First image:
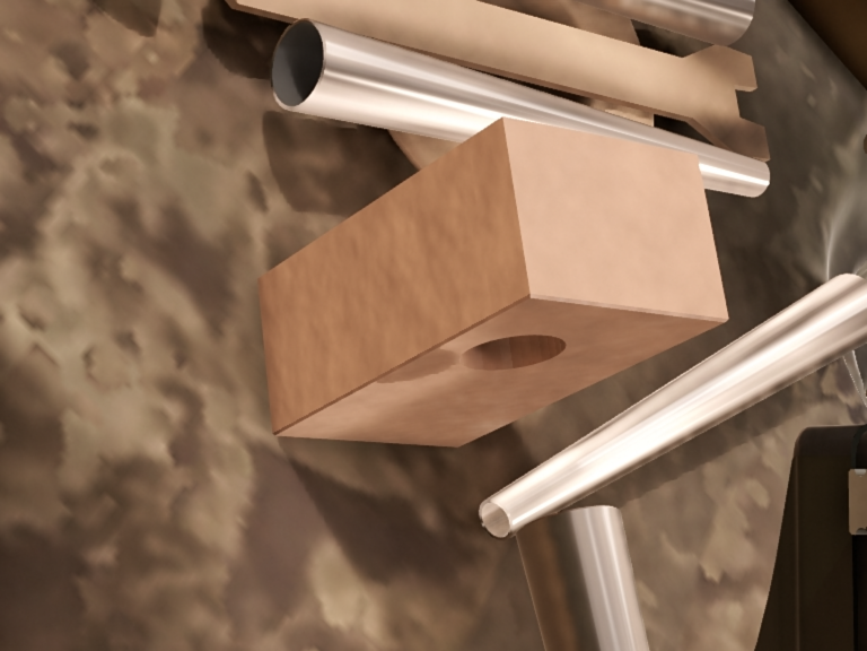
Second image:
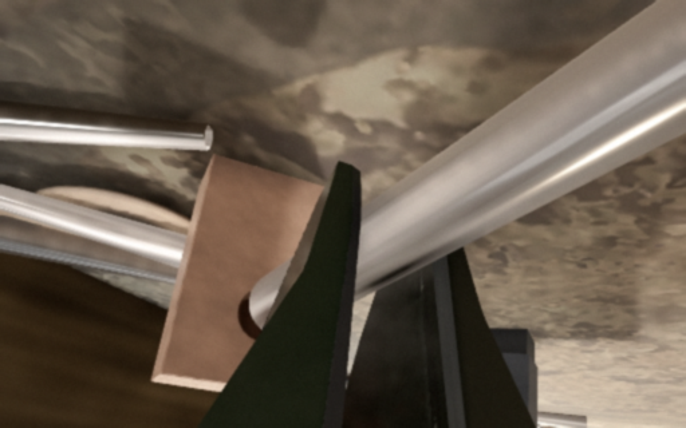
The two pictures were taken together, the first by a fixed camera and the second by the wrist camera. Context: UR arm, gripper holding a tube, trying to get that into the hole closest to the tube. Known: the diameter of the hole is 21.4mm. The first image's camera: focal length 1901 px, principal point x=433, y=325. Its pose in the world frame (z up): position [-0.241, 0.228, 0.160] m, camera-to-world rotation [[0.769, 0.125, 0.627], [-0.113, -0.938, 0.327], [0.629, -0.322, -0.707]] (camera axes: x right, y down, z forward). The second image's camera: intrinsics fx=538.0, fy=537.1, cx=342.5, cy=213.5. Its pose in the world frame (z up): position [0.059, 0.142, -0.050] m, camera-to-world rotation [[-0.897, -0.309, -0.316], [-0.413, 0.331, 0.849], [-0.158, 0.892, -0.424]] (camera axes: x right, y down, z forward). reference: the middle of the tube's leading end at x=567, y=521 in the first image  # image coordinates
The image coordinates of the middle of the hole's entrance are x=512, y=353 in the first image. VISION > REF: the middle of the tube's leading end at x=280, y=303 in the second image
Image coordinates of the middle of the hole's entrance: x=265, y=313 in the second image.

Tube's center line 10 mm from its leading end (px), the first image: x=579, y=571
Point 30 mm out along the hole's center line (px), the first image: x=534, y=499
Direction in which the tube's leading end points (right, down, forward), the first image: [-0.20, -0.92, 0.33]
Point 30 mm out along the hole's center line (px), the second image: x=289, y=298
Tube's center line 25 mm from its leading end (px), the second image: x=301, y=291
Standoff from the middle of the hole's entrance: 35.4 mm
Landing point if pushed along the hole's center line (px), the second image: x=253, y=321
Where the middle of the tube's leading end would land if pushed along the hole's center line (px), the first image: x=540, y=348

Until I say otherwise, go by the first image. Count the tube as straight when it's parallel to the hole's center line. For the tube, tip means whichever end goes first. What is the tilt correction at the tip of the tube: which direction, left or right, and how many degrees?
Right, 4°

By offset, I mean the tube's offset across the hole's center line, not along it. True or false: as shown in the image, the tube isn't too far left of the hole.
True

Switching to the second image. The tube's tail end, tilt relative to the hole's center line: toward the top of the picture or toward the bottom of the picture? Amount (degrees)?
3° down
